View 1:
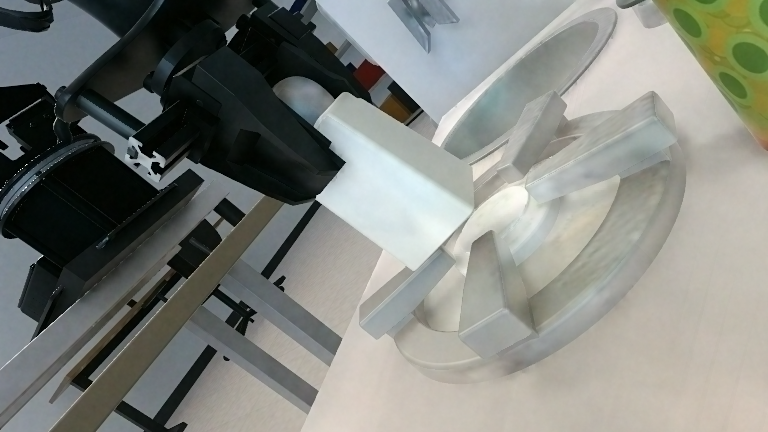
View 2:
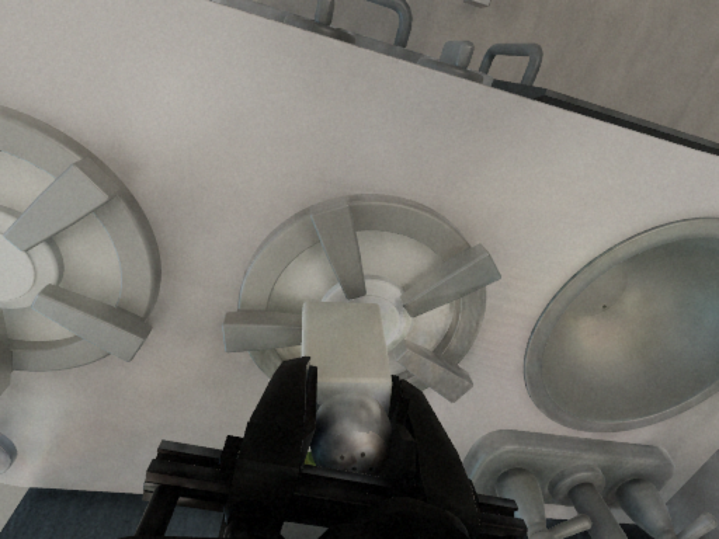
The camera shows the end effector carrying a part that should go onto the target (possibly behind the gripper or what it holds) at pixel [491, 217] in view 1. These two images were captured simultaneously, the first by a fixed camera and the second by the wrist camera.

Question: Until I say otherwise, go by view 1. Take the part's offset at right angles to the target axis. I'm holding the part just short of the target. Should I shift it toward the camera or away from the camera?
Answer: I should shift it away from the camera.

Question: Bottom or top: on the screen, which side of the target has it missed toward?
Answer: bottom

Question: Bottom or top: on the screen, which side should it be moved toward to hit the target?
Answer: top

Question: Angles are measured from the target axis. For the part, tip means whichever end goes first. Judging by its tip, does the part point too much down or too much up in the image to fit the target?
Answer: up

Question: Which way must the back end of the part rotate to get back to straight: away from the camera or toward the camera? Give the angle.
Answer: Toward the camera, 2°

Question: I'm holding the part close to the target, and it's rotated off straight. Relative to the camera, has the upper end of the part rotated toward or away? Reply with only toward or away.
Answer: away
